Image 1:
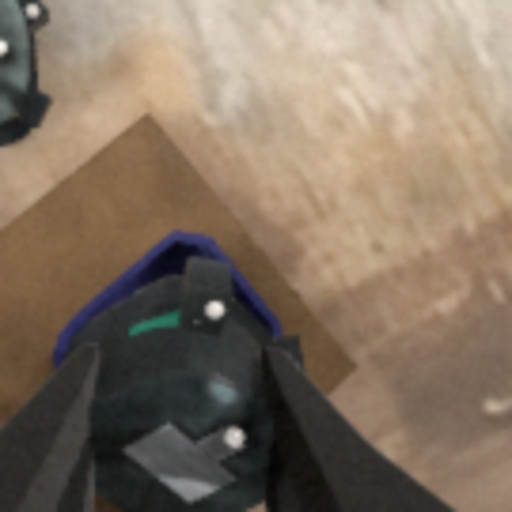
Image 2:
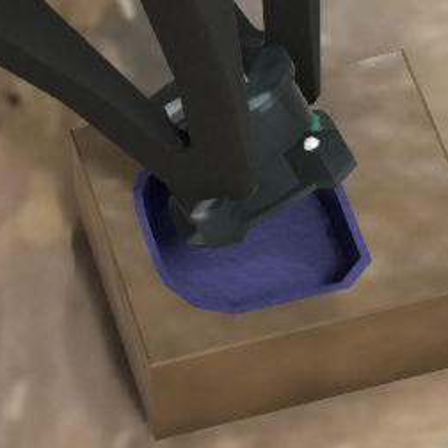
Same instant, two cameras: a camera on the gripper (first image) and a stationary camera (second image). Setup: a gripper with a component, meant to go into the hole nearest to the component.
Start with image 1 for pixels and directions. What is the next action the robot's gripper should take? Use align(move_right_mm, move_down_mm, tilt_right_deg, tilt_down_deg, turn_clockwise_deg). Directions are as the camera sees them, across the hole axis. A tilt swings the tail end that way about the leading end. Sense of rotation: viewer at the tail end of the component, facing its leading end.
align(0.2, 2.9, 9, -34, 0)
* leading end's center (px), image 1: (188, 357)
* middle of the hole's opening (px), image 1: (177, 358)
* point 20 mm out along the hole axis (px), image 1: (196, 382)
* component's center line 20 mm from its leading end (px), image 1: (188, 452)
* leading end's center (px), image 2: (260, 184)
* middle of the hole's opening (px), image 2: (247, 221)
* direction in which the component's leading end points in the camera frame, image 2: [0.50, 0.76, 0.41]
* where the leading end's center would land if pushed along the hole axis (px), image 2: (261, 225)
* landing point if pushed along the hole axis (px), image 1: (176, 343)
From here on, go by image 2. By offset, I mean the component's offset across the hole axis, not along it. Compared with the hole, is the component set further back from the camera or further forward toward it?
Further forward
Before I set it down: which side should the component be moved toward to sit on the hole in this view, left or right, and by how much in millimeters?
Left, 2.7 millimeters
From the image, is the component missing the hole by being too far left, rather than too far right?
No
